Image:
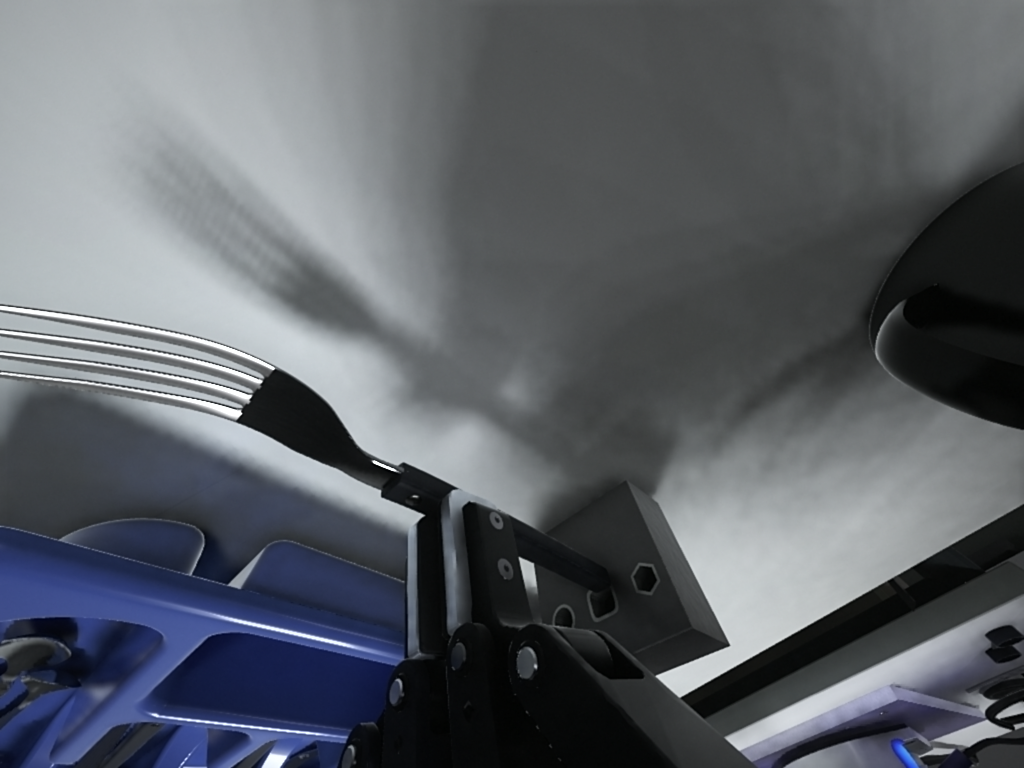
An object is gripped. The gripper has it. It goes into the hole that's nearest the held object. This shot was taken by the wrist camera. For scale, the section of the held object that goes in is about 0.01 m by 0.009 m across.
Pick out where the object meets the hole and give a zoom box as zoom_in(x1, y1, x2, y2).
zoom_in(540, 520, 650, 630)
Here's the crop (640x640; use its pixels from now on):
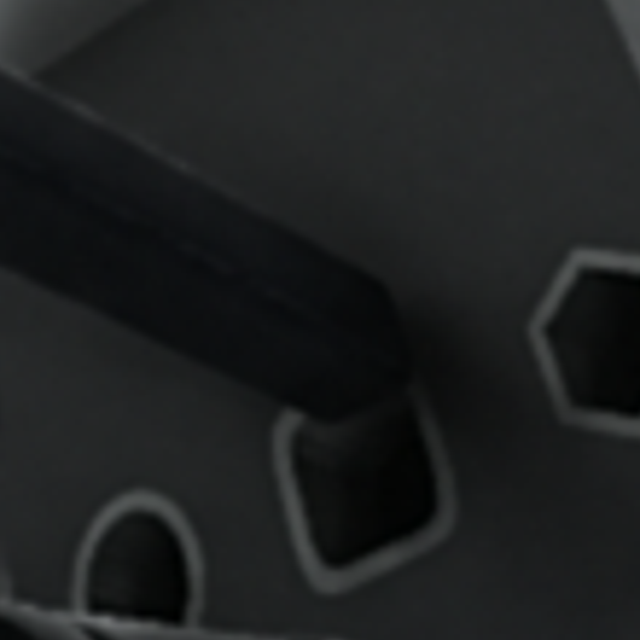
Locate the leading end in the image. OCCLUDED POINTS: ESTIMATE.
[357, 352]
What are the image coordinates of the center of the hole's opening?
[360, 470]
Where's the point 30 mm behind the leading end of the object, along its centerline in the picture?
[107, 235]
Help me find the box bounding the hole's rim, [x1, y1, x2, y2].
[280, 362, 448, 581]
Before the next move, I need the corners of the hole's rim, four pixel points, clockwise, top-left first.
[280, 427], [400, 362], [448, 517], [319, 581]
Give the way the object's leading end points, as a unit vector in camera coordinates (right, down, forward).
[0.71, 0.54, 0.46]
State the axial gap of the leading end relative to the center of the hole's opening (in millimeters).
1.1 mm
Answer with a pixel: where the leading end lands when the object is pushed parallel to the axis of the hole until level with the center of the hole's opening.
[366, 357]
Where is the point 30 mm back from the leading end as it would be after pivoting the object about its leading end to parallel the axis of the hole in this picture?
[102, 229]
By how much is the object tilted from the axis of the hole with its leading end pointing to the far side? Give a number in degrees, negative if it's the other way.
1.3
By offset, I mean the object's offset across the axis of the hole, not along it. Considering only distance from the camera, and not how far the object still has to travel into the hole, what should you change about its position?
Move it closer to the camera
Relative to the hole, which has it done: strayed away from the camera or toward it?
away
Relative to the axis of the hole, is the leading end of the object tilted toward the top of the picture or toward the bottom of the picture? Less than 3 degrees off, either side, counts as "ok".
ok
